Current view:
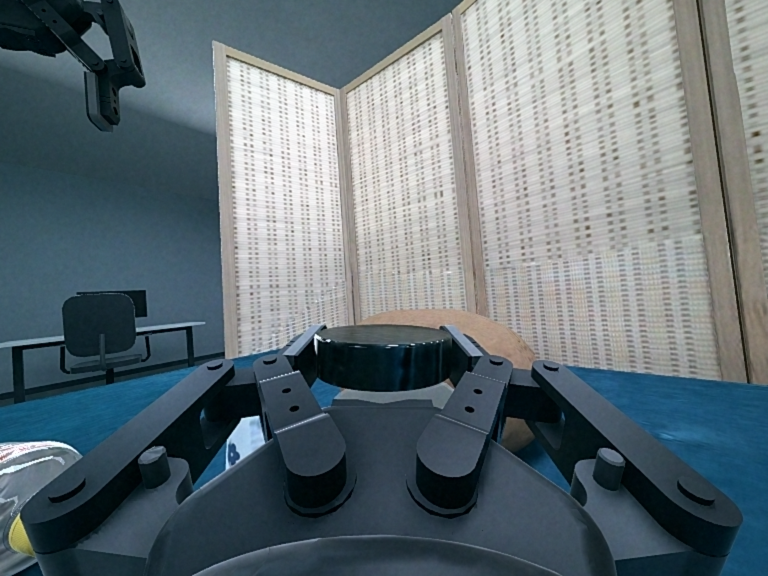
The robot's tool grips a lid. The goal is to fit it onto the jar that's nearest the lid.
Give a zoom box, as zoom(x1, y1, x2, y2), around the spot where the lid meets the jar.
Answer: zoom(220, 270, 500, 550)
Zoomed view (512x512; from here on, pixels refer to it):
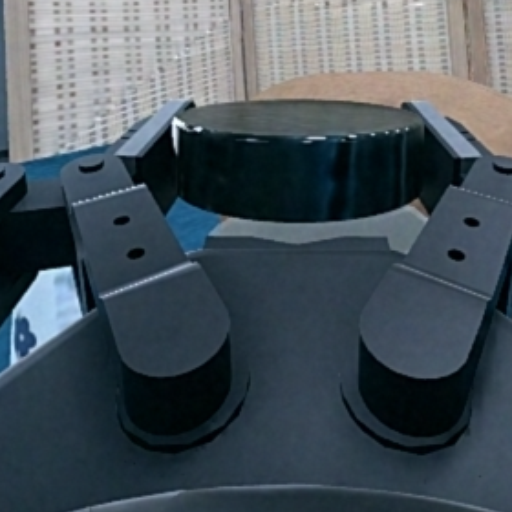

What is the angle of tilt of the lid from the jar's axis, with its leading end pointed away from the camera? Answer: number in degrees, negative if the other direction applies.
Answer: 1

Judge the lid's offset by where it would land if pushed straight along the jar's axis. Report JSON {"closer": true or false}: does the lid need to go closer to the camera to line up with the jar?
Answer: {"closer": true}

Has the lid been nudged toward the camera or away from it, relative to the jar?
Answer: Away from it

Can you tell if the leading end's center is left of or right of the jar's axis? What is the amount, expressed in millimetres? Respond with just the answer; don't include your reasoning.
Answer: left, 4 mm

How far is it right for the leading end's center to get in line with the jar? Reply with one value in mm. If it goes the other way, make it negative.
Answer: 4

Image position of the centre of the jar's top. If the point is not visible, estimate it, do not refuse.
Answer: x=316, y=226

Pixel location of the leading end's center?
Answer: x=298, y=178

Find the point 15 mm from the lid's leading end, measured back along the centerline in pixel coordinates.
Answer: x=298, y=122

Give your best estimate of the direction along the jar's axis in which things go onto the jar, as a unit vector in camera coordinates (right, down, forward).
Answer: [0.09, 1.00, -0.03]

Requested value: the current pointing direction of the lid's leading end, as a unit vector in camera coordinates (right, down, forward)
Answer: [-0.01, 1.00, -0.01]

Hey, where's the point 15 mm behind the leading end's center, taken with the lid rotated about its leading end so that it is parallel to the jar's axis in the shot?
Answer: x=293, y=122

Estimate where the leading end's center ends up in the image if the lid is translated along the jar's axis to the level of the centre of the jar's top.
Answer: x=301, y=223

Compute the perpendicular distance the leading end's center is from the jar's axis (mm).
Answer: 5 mm
